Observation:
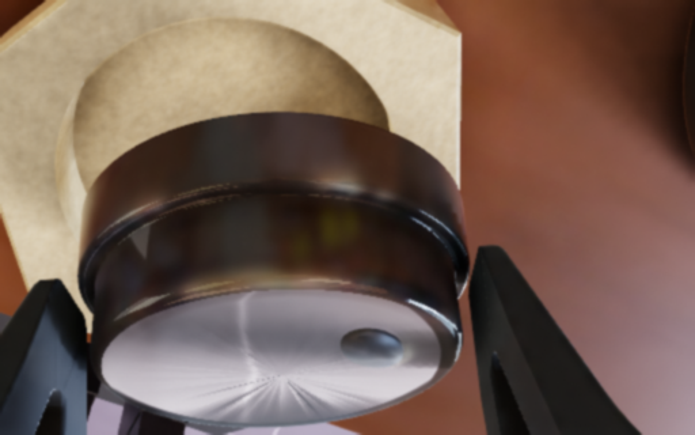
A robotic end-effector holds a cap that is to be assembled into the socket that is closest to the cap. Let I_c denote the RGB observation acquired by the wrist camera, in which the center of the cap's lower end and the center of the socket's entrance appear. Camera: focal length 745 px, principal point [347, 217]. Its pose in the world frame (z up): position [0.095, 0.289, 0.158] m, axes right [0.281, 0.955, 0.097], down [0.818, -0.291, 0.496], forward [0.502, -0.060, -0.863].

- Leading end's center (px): [277, 237]
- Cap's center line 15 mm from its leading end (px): [280, 318]
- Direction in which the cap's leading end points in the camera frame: [-0.08, -0.83, 0.55]
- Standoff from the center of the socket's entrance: 18.7 mm
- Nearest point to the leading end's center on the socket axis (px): [229, 239]
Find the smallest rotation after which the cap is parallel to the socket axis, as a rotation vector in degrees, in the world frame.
[-8, -25, 0]
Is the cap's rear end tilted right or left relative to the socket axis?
Right
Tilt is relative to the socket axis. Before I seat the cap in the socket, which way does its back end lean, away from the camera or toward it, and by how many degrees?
Away from the camera, by 26.5 degrees.
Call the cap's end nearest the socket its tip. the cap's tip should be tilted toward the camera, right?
no
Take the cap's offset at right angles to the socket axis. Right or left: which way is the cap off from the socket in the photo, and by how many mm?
Right, 8.0 mm
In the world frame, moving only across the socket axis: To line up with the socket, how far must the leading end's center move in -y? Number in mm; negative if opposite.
+7.7
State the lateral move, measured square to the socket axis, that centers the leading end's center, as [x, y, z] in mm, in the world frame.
[-2.3, -7.7, 0.0]
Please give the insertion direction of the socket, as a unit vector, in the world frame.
[0.00, 0.00, -1.00]
